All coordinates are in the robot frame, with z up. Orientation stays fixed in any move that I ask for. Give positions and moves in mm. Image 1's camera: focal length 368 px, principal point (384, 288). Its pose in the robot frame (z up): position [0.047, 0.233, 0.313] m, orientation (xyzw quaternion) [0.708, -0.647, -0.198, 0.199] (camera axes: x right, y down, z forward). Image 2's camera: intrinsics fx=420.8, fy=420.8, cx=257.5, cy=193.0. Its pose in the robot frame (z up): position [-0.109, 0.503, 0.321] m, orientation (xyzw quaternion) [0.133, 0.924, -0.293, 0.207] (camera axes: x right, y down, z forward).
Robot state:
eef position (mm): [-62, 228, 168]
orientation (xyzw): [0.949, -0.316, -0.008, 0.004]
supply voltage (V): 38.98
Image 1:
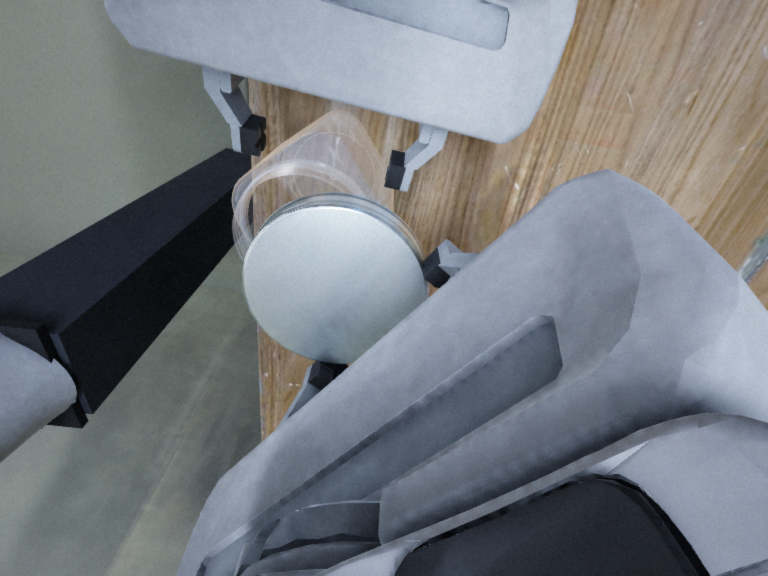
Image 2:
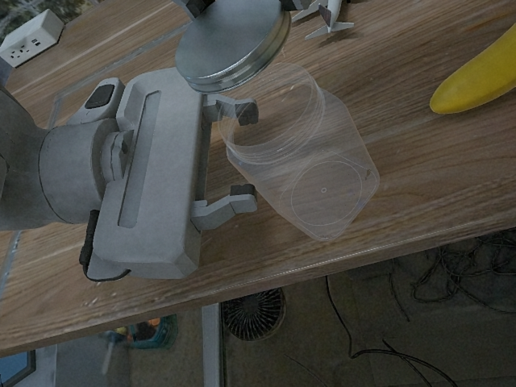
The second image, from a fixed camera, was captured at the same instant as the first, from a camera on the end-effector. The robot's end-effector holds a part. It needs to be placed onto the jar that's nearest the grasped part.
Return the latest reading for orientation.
[0.949, -0.316, -0.008, 0.004]
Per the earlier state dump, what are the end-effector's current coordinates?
[-62, 228, 168]
